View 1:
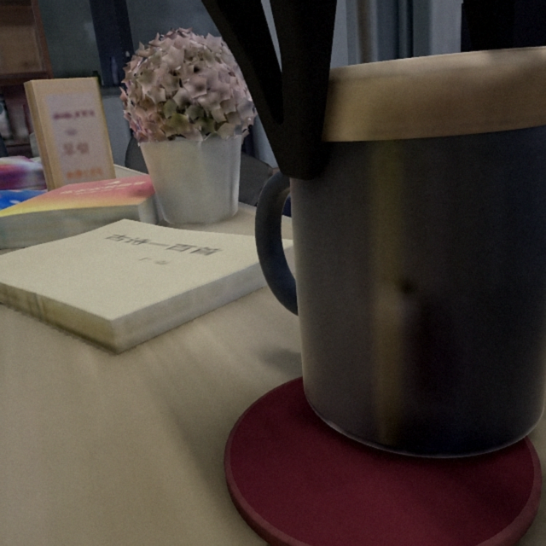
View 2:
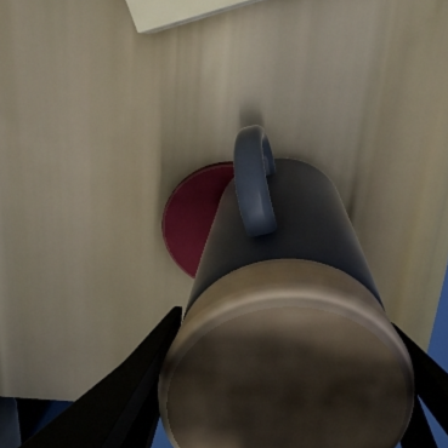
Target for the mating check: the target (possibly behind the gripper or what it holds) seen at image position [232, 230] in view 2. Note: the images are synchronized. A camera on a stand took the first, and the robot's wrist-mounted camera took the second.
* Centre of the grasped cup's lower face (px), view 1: (416, 384)
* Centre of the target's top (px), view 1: (373, 439)
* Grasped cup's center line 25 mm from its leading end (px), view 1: (416, 320)
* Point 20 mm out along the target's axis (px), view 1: (371, 382)
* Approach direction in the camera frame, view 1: [0.09, 0.95, 0.31]
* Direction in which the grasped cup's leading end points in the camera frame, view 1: [0.09, 0.95, 0.31]
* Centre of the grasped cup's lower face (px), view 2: (280, 216)
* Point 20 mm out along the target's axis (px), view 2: (228, 250)
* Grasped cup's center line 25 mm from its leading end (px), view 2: (281, 240)
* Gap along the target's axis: 2 mm
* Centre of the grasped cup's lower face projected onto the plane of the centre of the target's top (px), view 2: (280, 214)
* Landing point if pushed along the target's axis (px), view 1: (416, 389)
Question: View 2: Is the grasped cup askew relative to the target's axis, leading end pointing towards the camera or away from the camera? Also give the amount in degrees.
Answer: 0.0 degrees
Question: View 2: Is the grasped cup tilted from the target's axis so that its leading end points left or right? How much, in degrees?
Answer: 0.1 degrees left
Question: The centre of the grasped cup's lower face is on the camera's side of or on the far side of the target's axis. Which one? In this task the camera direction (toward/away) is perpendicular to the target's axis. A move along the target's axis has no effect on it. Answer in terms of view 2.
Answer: Camera's side
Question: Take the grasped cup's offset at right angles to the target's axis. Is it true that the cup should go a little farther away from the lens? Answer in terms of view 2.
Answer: Yes
